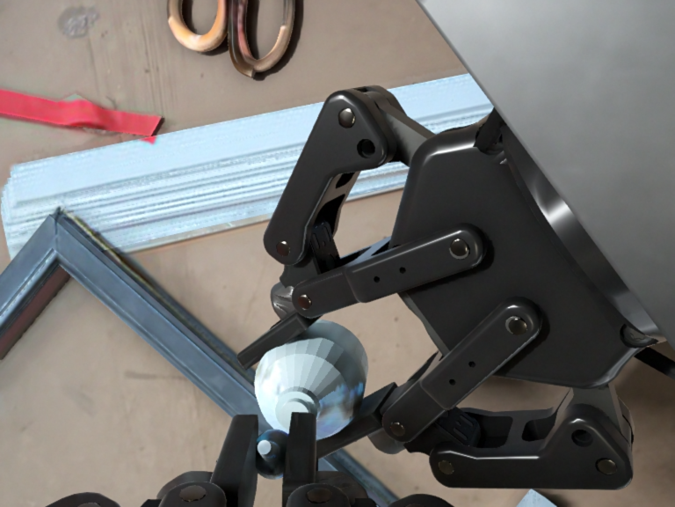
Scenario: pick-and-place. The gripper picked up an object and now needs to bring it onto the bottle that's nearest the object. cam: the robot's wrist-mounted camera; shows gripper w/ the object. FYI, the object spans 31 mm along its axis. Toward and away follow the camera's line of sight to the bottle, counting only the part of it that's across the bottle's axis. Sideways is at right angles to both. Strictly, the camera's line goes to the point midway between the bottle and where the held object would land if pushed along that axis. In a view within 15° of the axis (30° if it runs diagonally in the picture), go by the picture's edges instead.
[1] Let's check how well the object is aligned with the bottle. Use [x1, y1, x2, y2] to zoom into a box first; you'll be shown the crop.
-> [180, 317, 370, 507]
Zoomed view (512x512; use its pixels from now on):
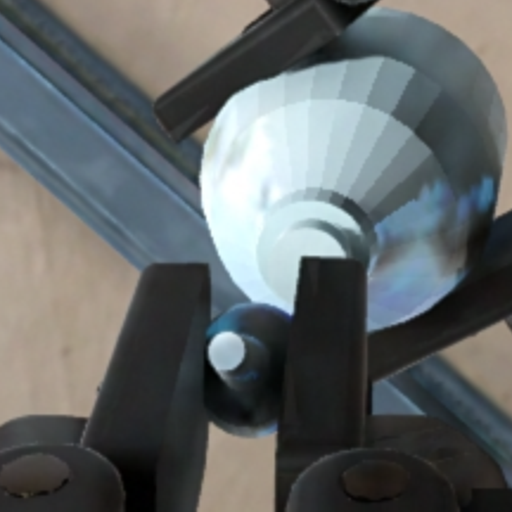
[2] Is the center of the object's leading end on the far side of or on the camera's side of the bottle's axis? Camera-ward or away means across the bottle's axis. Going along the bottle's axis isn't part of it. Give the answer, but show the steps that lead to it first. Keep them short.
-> Leading end at [252, 368], bottle at [307, 268]
Gap along the axis ≈ 15.0 mm
Pushed straight on, it lands at [274, 318]
Its miss has a component of 59.2 px away from the camera
Scale that way ≈ 8.87 px/mm
Offset = 59.2 / 8.87 = 6.7 mm
Answer: Far side
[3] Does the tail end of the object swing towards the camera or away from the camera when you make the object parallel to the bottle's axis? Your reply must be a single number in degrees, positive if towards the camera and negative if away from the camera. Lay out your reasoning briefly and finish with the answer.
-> Leading end at [252, 368]
30 mm back along its center line: [223, 345]
If it were straight, that would be at [192, 504]
The difference has a component of 142.4 px towards the camera
At about 11.75 px/mm, that's 142.4 / 11.75 = 12.1 mm
Its tail end leans asin(12.1 / 30) = 24° that way, so its leading end points away from the camera
Answer: -24
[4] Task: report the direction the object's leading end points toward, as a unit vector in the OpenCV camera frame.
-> [-0.02, 0.38, 0.92]
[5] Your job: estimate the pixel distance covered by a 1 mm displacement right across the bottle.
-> 9.0
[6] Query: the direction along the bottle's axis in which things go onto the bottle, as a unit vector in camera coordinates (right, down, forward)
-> [0.06, -0.03, 1.00]
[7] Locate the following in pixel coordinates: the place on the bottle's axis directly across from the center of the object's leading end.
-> [288, 314]
